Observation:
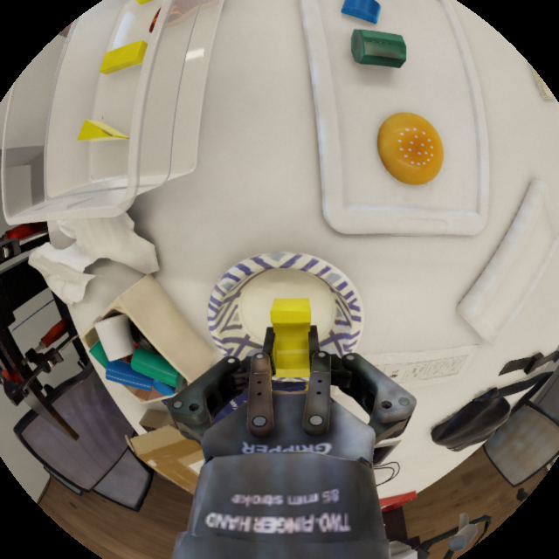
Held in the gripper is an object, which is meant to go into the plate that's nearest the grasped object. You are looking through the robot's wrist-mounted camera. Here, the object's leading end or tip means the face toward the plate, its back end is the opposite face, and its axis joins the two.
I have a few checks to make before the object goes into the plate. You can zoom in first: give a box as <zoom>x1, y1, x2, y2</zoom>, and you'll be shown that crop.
<zoom>140, 180, 400, 440</zoom>
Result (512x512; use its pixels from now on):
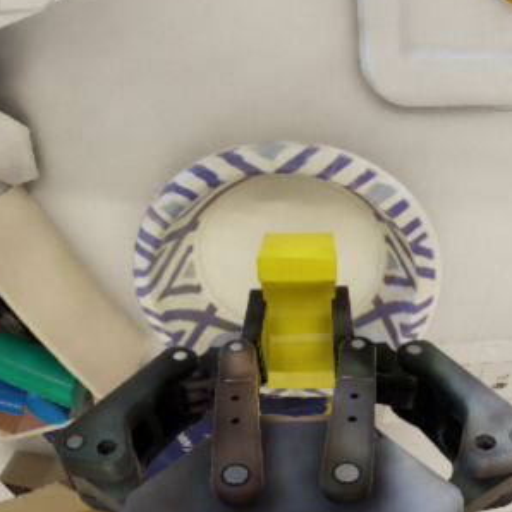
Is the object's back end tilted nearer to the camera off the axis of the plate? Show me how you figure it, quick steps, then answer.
Leading end at (300, 296)
20 mm back along its center line: (299, 317)
If it were straight, that would be at (300, 325)
The difference has a component of 6.8 px nearer to the camera
At about 1.89 px/mm, that's 6.8 / 1.89 = 3.6 mm
Its back end leans asin(3.6 / 20) = 10° that way, so its leading end points further from the camera
Answer: yes
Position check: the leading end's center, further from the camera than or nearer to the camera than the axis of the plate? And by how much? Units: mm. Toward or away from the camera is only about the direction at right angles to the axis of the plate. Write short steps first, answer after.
Leading end at (300, 296), plate at (285, 300)
Gap along the axis ≈ 10.5 mm
Pushed straight in, it lands at (301, 282)
Its miss has a component of 18.2 px nearer to the camera
Scale that way ≈ 1.72 px/mm
Offset = 18.2 / 1.72 = 10.6 mm
Answer: 10.6 mm nearer
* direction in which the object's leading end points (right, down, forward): [0.08, -0.23, 0.97]
